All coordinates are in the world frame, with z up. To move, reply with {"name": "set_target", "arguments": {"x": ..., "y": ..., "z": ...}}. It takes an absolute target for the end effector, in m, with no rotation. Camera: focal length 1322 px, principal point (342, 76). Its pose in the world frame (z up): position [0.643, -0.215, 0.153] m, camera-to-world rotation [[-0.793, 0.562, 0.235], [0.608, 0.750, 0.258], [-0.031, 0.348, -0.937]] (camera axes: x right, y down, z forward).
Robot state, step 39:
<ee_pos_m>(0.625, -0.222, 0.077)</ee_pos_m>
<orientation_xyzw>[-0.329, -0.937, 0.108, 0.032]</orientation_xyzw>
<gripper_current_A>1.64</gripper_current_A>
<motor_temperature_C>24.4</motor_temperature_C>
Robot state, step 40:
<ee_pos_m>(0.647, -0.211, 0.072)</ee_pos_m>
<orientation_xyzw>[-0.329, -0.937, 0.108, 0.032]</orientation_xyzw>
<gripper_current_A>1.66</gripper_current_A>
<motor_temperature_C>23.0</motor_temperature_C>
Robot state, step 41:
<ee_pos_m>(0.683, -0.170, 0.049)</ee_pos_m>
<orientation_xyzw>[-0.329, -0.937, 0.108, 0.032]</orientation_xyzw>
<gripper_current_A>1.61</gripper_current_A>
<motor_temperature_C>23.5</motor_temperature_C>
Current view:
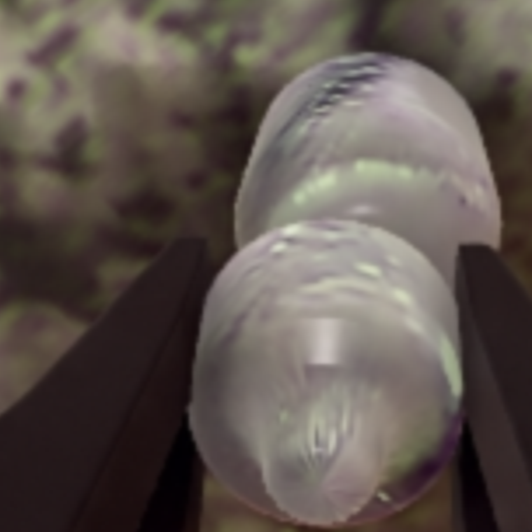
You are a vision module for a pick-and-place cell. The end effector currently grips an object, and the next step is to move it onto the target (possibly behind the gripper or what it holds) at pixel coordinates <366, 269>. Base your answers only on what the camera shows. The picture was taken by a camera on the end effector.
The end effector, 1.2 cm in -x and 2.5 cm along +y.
{"name": "set_target", "arguments": {"x": 0.671, "y": -0.145, "z": 0.049}}
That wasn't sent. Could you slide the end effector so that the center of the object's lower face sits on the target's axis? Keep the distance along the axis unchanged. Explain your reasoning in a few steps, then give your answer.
Now at (0.683, -0.170, 0.049)
Move by (0.001, 0.006, 0.000)
x: 0.683 + 0.001 = 0.684
y: -0.170 + 0.006 = -0.164
z: 0.049 + 0.000 = 0.049
Answer: {"name": "set_target", "arguments": {"x": 0.684, "y": -0.164, "z": 0.049}}
